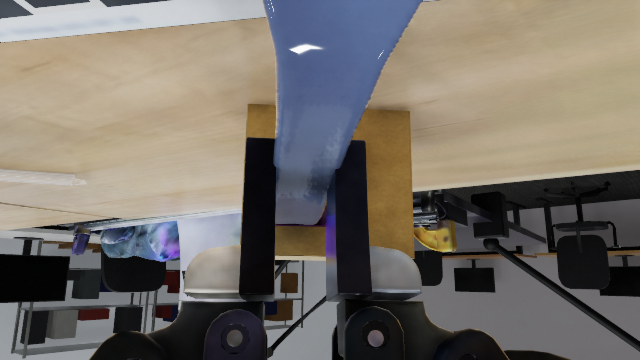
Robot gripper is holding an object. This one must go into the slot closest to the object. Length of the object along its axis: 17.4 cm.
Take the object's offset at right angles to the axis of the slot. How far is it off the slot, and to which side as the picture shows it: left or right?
1.1 mm to the left
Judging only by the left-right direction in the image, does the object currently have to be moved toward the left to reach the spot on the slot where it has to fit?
No
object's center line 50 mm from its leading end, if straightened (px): (298, 198)
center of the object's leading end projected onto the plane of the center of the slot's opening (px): (293, 221)
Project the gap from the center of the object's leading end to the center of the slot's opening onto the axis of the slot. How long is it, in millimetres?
Unclear when looking along the axis: about 0 to 11 mm. A side view would help.
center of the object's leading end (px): (293, 220)
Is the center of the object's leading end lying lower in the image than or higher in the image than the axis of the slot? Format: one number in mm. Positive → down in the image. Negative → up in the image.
4.0
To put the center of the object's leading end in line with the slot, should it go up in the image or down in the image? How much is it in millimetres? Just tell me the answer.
up, 4.0 mm
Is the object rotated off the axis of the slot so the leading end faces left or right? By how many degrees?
left, 1°
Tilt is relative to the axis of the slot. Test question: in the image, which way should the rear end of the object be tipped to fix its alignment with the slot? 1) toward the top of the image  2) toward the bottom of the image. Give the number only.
2
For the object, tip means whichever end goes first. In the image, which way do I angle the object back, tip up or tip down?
Tip up
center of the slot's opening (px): (296, 211)
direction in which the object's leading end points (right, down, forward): [-0.10, 0.31, 0.95]
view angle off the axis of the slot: 8°
